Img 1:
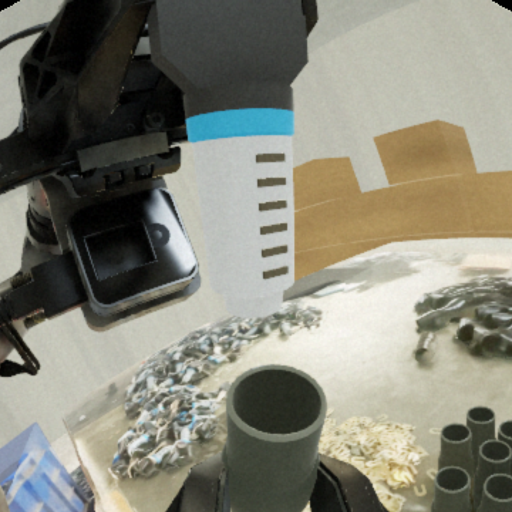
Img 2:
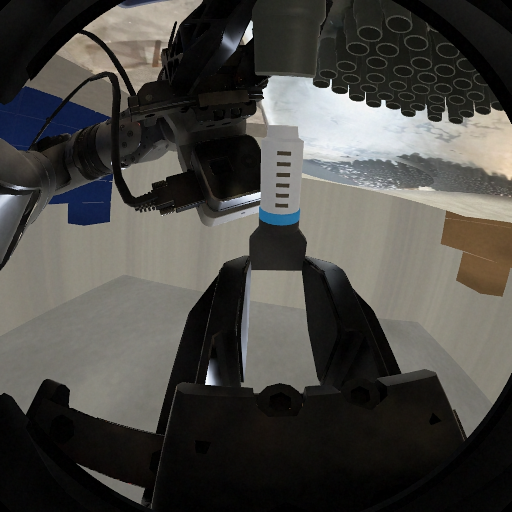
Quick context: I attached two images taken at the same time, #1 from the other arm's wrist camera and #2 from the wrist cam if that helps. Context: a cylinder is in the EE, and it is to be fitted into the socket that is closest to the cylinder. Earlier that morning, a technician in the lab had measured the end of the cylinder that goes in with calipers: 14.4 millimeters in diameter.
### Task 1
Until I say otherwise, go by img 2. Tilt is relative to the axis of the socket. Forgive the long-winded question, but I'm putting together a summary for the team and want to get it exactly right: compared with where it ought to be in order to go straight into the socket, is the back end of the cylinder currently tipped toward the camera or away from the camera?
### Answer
Toward

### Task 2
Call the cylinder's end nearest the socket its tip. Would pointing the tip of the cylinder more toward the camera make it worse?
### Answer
No

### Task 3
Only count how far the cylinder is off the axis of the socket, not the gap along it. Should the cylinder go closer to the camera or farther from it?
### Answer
Farther

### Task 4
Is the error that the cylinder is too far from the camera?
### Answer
No
